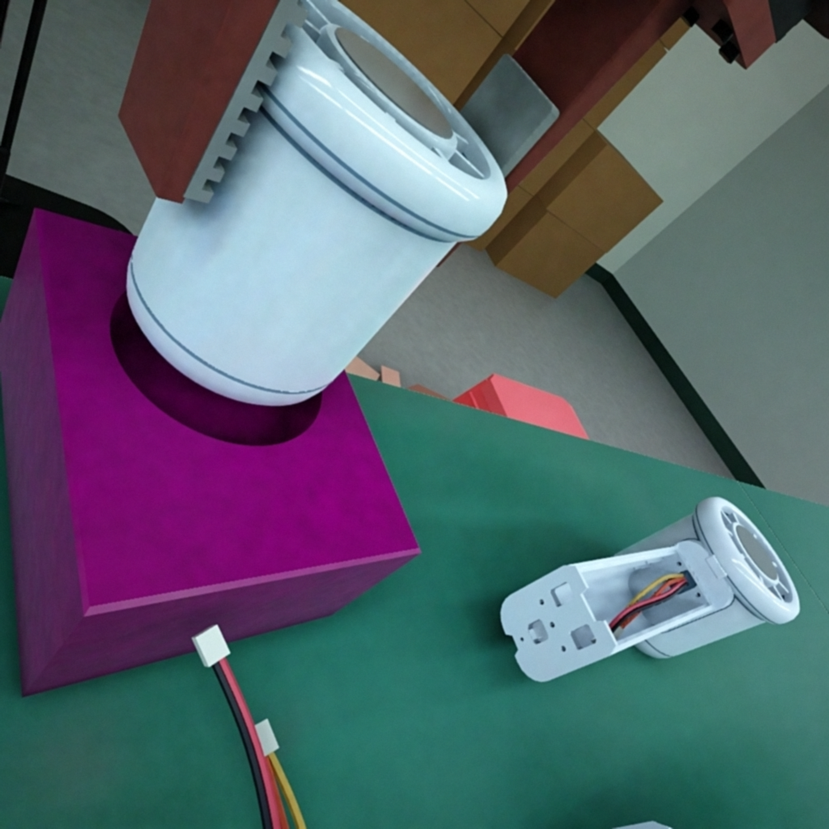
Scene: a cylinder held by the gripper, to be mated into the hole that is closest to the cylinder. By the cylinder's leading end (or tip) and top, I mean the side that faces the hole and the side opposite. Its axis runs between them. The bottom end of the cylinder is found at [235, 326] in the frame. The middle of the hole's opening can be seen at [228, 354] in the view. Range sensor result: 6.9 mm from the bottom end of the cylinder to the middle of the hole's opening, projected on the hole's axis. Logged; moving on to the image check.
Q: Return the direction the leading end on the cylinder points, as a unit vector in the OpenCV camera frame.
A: [-0.62, 0.57, 0.54]

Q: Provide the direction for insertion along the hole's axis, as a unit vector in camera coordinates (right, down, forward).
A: [-0.62, 0.57, 0.54]

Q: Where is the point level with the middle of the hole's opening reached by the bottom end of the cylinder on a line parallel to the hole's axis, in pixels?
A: [223, 345]

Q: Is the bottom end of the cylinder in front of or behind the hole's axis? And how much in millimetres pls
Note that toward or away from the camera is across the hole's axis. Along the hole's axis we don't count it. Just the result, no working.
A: behind, 1.8 mm

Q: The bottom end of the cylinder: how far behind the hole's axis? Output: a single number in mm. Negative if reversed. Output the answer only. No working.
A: 1.8

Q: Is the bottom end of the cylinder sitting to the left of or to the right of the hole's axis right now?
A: left

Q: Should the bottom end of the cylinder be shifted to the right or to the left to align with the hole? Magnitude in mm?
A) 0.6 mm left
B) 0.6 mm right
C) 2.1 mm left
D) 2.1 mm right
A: D

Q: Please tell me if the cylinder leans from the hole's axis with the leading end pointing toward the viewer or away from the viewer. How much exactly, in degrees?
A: 0°
